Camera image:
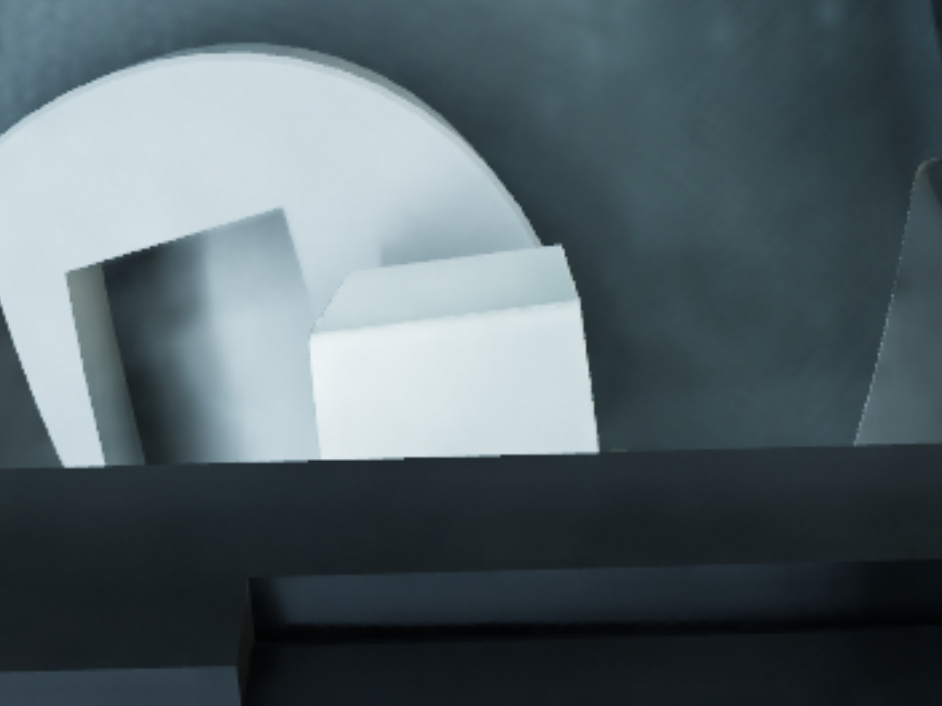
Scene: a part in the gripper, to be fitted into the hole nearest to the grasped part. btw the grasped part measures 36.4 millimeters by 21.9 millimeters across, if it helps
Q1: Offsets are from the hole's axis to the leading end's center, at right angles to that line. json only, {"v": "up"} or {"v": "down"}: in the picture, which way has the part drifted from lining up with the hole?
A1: {"v": "down"}
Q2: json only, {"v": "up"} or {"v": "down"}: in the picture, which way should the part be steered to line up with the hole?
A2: {"v": "up"}
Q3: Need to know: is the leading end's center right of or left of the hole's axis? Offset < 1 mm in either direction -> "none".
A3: Right
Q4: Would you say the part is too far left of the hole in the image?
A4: No
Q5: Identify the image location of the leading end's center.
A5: (477, 453)
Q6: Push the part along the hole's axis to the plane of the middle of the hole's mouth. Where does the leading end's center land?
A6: (471, 433)
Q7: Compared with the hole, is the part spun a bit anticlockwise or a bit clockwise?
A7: clockwise
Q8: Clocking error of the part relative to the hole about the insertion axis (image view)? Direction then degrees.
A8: CW 9 deg
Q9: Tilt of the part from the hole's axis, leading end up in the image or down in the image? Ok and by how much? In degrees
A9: 2 deg down
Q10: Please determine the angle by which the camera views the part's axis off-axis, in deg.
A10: 13
